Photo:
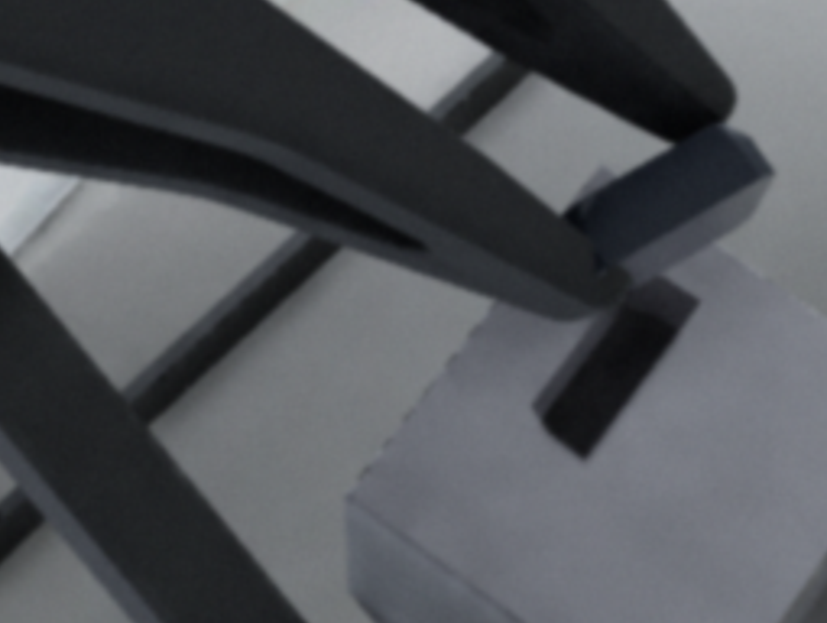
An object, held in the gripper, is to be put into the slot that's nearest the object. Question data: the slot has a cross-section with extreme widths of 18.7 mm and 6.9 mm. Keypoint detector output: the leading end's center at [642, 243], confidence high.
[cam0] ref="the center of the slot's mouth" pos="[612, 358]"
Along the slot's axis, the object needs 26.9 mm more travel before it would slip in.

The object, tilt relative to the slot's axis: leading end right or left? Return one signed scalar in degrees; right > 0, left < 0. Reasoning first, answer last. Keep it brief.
Leading end at [642, 243]
10 mm back along its center line: [654, 216]
If it were straight, that would be at [650, 203]
The difference has a component of 5.9 px right
At about 12.24 px/mm, that's 5.9 / 12.24 = 0.5 mm
Its back end leans asin(0.5 / 10) = 3° that way, so its leading end points left
=> -3

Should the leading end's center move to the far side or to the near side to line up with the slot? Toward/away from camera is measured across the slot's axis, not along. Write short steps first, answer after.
Leading end at [642, 243], slot at [612, 358]
Gap along the axis ≈ 26.9 mm
Pushed straight in, it lands at [620, 340]
Its miss has a component of 18.9 px to the far side
Scale that way ≈ 10.48 px/mm
Offset = 18.9 / 10.48 = 1.8 mm
=> near side

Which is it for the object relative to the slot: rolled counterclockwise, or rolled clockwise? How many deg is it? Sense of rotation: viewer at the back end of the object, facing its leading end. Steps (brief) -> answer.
Across its leading end, its midline runs from [623, 213] to [660, 273]
Matched to the slot, that would run from [613, 222] to [670, 264]
So it's rolled about 23° clockwise
=> 23° clockwise

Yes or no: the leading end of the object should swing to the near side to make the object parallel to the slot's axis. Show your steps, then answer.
Leading end at [642, 243]
10 mm back along its center line: [654, 216]
If it were straight, that would be at [650, 203]
The difference has a component of 11.8 px to the near side
At about 11.55 px/mm, that's 11.8 / 11.55 = 1.0 mm
Its back end leans asin(1.0 / 10) = 6° that way, so its leading end points to the far side
=> yes

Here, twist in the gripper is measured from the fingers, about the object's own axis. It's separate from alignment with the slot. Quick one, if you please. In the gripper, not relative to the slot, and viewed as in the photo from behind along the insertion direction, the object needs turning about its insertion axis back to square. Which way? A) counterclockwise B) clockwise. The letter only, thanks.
A

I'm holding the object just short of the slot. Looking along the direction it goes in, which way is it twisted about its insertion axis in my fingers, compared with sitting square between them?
Clockwise

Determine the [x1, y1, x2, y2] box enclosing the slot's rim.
[536, 272, 699, 460]

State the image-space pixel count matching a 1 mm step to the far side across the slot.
10.5

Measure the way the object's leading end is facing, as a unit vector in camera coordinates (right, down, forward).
[-0.11, 0.34, 0.93]

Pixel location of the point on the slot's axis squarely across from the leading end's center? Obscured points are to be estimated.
[633, 262]

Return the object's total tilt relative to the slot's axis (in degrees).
6
